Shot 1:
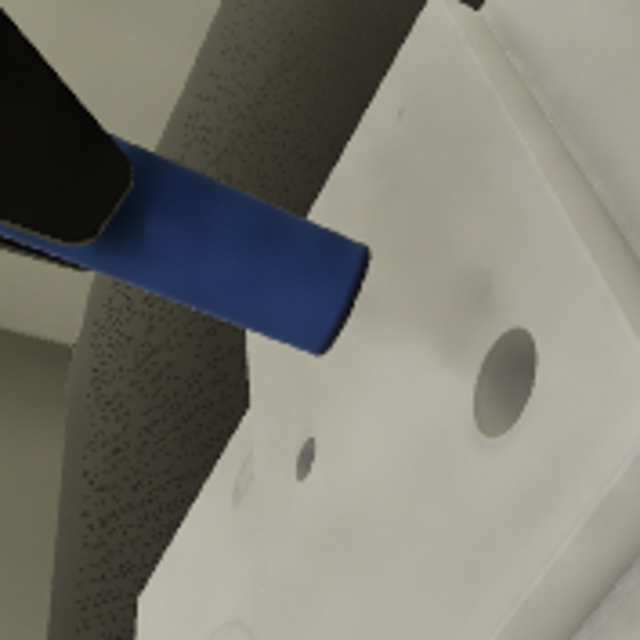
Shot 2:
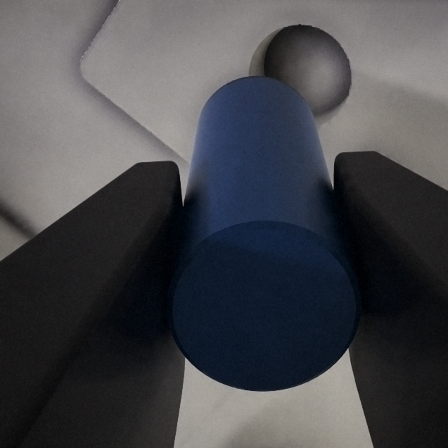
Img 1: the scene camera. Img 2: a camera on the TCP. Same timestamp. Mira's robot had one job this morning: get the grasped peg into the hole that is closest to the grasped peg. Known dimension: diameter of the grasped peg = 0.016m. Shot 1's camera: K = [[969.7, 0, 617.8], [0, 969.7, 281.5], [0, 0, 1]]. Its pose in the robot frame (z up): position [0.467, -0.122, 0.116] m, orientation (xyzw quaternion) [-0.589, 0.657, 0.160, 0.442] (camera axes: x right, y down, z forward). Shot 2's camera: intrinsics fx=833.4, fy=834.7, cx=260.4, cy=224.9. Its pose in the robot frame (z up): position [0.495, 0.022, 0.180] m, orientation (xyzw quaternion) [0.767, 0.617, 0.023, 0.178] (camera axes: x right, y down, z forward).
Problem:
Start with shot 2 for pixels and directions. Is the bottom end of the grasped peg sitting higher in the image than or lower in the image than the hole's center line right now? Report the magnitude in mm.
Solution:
lower, 4 mm

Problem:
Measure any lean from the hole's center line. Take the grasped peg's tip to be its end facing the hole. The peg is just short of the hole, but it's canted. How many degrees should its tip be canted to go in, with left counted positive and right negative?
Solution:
-11.6°

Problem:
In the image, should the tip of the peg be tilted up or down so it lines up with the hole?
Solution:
down
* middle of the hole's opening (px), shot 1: (503, 381)
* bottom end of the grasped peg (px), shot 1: (347, 302)
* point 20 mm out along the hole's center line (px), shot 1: (381, 344)
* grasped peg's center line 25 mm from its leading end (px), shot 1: (155, 224)
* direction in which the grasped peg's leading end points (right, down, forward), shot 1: [0.85, 0.39, 0.36]
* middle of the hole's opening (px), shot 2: (299, 77)
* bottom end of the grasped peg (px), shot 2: (256, 133)
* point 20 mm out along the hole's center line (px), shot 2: (279, 96)
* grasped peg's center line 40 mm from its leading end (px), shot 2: (262, 265)
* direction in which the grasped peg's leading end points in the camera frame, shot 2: [-0.02, -0.40, 0.92]
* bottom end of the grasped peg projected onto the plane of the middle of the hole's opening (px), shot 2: (287, 101)
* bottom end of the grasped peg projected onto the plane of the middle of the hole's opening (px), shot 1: (516, 357)
